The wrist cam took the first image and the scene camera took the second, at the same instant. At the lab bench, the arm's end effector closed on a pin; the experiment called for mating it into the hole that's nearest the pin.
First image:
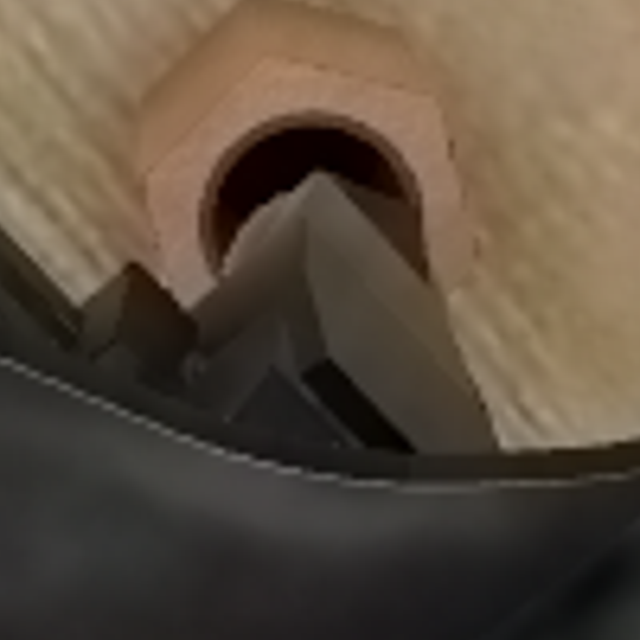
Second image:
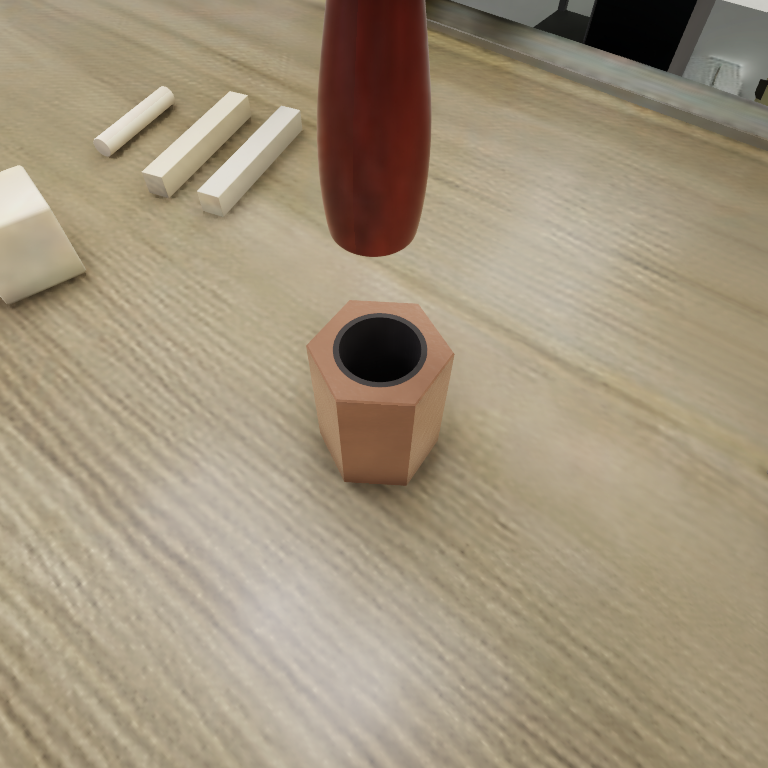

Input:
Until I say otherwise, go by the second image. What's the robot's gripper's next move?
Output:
Shift the pin 1.7 mm to the right and 2.7 mm toward the viewer. Then guide it straight in.
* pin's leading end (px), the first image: (321,277)
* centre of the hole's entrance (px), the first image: (311,222)
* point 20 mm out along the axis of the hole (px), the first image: (324,272)
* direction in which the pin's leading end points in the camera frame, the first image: [-0.15, -0.29, 0.95]
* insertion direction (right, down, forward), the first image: [-0.14, -0.27, 0.95]
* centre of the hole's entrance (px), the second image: (380,348)
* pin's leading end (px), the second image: (372,228)
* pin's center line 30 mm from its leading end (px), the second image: (374,64)
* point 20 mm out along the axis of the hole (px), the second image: (380,288)
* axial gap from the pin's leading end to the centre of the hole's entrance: 33.3 mm
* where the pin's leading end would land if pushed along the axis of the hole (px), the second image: (373,339)
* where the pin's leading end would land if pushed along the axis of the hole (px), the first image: (300,193)
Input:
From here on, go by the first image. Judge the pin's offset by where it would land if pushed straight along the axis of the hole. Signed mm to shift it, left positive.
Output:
-1.0 mm
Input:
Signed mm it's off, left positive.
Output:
1.0 mm
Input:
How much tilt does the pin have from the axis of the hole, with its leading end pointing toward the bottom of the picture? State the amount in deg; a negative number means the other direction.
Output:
-0.8
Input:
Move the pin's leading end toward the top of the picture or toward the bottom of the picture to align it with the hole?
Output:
down
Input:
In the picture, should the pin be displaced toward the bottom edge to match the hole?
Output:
Yes
